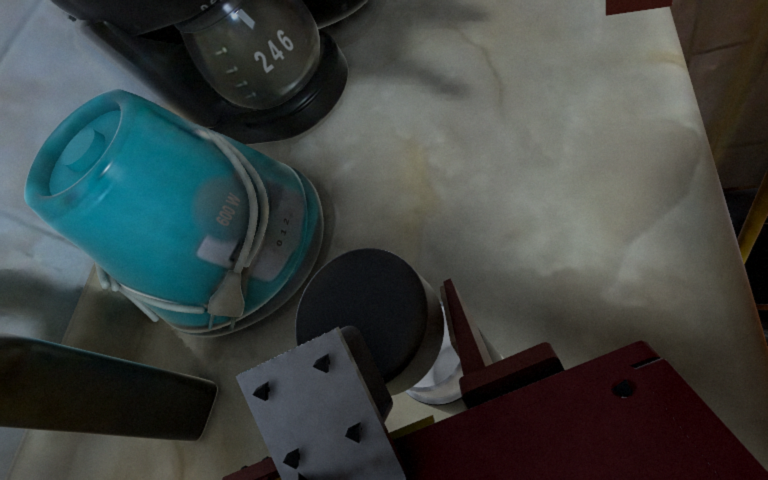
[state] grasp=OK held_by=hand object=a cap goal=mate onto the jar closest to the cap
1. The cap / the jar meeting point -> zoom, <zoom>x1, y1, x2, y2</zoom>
<zoom>310, 180, 580, 450</zoom>
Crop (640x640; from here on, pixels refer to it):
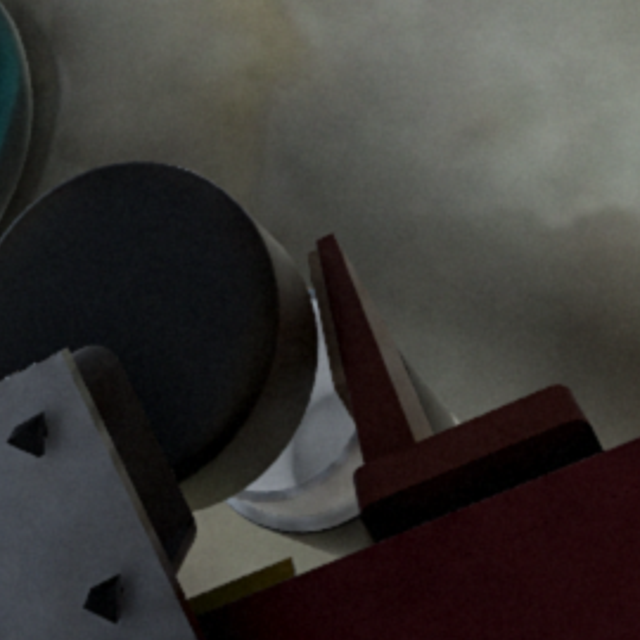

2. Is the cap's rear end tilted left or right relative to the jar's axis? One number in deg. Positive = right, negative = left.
1

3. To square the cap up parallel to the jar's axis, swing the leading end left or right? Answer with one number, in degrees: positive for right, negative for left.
1

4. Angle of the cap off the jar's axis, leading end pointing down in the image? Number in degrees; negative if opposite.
-3

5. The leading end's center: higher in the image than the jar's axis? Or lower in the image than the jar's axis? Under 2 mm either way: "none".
Lower

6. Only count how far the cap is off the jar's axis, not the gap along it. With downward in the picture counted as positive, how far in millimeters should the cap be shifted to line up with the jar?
-2.4 mm
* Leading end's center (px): [169, 352]
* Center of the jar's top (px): [264, 385]
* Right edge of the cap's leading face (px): [319, 333]
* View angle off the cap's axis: 26°
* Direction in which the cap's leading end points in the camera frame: [0.39, 0.38, 0.84]
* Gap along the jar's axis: 34.3 mm
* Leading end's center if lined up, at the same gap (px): [194, 334]
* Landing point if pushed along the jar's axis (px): [243, 401]
